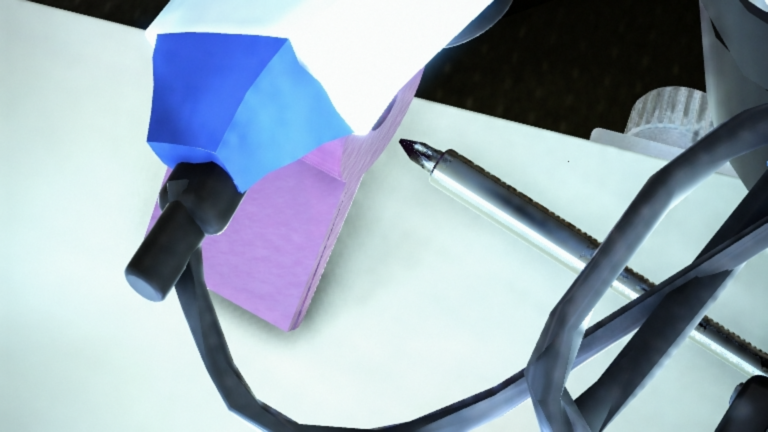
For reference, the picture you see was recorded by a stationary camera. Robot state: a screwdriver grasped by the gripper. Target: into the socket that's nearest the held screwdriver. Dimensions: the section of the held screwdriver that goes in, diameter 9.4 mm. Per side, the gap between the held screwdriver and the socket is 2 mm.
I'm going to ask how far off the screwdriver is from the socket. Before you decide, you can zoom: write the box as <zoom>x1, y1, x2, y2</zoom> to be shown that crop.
<zoom>340, 30, 540, 230</zoom>
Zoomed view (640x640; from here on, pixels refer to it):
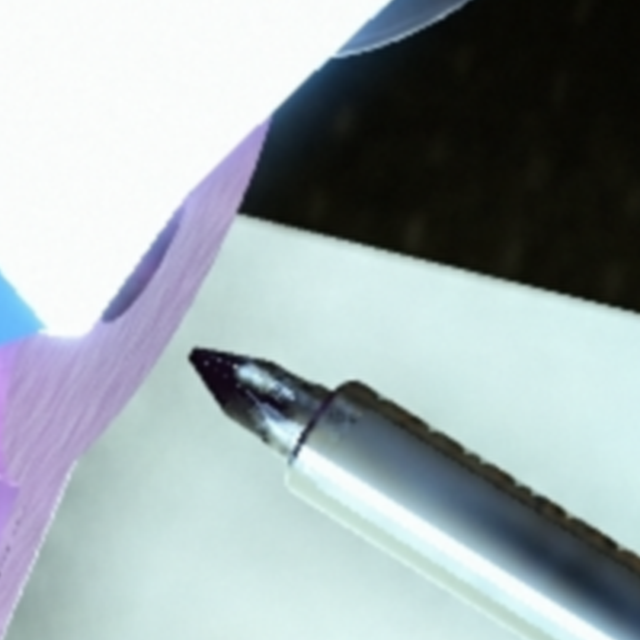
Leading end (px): (191, 352)
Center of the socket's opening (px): (146, 238)
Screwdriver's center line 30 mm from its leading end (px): (537, 569)
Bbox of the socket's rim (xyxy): [97, 155, 193, 322]
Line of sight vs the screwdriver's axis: 76.7 degrees
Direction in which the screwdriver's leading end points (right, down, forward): [-0.82, -0.53, 0.22]
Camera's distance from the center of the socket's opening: 42.4 cm
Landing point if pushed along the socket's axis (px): (121, 315)
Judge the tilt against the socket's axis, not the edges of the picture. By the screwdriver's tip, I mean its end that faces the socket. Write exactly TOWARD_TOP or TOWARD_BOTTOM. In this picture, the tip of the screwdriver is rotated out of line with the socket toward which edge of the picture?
TOWARD_TOP
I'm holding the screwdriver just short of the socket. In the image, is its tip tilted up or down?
Up
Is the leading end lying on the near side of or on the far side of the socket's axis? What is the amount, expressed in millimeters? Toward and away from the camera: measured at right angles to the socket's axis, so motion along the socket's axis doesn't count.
Far side, 3.5 mm
